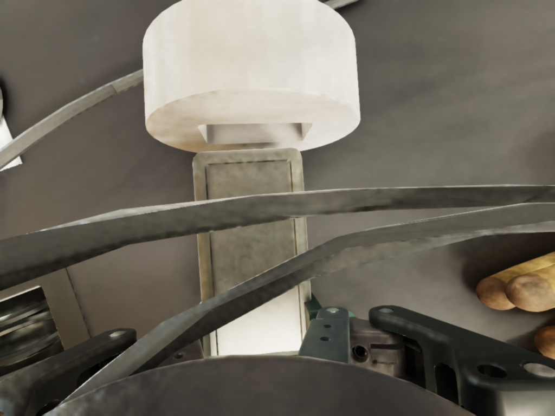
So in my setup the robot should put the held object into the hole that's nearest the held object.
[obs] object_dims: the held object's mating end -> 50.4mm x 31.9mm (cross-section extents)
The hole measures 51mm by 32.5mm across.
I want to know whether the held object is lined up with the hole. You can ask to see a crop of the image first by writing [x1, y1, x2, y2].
[80, 50, 400, 370]
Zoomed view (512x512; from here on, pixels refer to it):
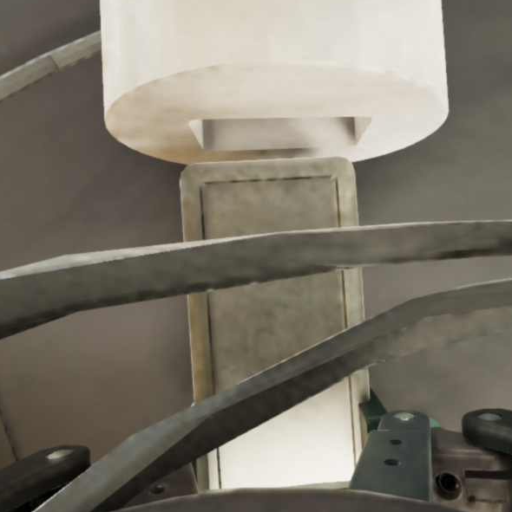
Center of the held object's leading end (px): (268, 167)
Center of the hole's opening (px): (281, 134)
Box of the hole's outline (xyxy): [185, 114, 375, 151]
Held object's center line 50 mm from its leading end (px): (280, 327)
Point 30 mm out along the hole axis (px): (286, 233)
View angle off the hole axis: 73 degrees
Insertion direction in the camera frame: [-0.06, -1.00, 0.04]
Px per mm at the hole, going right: 3.3
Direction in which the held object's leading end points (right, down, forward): [-0.07, -1.00, 0.01]
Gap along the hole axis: 9 mm
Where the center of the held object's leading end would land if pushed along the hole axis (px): (267, 140)

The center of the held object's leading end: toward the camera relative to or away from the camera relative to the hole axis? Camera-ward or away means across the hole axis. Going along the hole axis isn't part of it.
Away

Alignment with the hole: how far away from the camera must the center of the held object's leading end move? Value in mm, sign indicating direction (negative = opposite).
-5

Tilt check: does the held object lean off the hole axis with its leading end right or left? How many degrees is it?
Left, 1 degree

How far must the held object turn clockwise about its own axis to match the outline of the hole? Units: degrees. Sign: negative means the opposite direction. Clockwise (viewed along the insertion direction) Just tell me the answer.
0

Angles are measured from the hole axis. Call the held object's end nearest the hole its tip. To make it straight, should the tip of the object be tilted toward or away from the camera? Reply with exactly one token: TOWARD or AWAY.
AWAY
